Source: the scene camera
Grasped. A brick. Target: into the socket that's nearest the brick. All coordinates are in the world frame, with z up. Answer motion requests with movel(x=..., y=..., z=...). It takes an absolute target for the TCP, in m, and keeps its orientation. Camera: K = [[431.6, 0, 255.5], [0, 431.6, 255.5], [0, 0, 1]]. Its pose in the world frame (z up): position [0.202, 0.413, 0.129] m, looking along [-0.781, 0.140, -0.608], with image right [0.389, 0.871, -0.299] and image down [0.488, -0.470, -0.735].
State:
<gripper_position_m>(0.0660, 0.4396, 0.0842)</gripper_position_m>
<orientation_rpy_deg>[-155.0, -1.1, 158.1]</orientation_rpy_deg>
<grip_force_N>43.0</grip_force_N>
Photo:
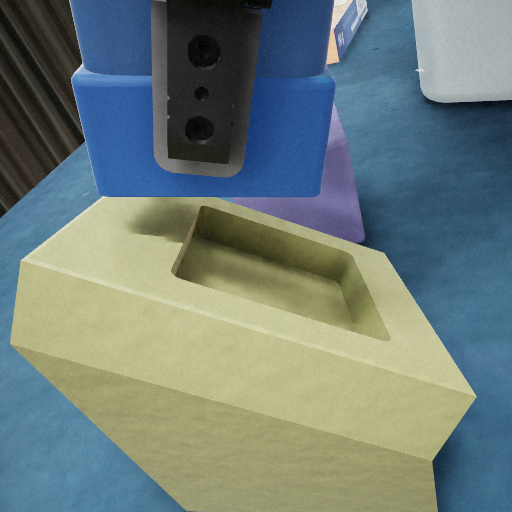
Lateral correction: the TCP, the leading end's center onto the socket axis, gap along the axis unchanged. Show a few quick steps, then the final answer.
Now at (0.0660, 0.4396, 0.0842)
Move by (0.0250, 0.0196, -0.0160)
x: 0.0660 + 0.0250 = 0.0910
y: 0.4396 + 0.0196 = 0.4592
z: 0.0842 - 0.0160 = 0.0682
Answer: movel(x=0.0910, y=0.4592, z=0.0682)
